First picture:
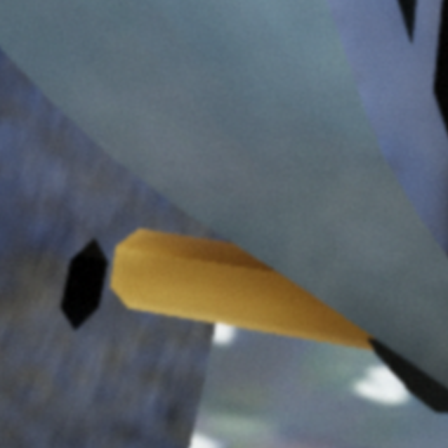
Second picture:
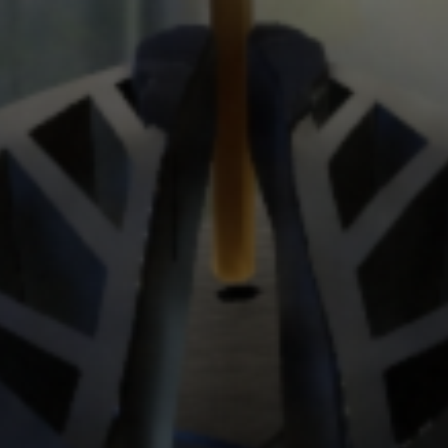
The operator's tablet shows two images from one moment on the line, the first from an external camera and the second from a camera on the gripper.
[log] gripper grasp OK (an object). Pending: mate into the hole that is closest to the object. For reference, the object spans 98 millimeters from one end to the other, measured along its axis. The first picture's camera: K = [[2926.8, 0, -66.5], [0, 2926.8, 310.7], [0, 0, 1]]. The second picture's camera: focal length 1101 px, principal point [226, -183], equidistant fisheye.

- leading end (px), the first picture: [133, 268]
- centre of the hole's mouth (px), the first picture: [84, 284]
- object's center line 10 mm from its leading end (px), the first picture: [272, 290]
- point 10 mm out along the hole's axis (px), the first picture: [231, 322]
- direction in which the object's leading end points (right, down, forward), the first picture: [-0.76, -0.14, 0.64]
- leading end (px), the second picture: [233, 272]
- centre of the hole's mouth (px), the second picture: [238, 293]
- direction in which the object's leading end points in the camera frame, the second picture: [0.01, 0.99, 0.14]
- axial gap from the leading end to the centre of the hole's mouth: 0.0035 m
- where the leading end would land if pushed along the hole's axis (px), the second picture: [237, 299]
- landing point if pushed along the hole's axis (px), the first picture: [83, 255]
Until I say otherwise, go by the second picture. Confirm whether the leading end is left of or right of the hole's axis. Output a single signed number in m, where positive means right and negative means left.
-0.0003
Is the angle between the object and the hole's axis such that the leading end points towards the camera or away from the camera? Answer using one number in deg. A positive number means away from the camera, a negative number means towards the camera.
11
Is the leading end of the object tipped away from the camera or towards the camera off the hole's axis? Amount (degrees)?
away, 11°
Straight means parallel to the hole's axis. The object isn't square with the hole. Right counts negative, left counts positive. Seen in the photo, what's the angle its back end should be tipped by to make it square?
5°
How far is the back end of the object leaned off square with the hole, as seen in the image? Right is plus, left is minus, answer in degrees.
5°
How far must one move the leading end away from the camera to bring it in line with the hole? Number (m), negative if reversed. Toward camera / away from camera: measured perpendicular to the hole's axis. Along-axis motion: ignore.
0.0020
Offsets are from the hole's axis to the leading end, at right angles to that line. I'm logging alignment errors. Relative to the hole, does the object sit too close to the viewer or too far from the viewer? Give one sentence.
It sits too close to the viewer.
